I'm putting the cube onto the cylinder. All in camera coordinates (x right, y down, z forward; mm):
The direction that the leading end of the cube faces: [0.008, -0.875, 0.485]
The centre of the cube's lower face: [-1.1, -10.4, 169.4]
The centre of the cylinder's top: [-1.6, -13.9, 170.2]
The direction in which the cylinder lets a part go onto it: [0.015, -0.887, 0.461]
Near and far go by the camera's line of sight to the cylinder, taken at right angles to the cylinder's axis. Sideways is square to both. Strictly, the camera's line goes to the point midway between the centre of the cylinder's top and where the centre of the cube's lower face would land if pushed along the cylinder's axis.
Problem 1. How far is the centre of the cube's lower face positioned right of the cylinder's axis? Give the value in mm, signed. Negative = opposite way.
0.5
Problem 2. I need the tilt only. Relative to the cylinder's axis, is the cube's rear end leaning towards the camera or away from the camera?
towards
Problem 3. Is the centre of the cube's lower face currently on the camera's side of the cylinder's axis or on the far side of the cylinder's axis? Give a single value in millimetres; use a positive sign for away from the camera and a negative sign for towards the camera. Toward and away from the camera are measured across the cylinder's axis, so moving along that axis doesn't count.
0.8
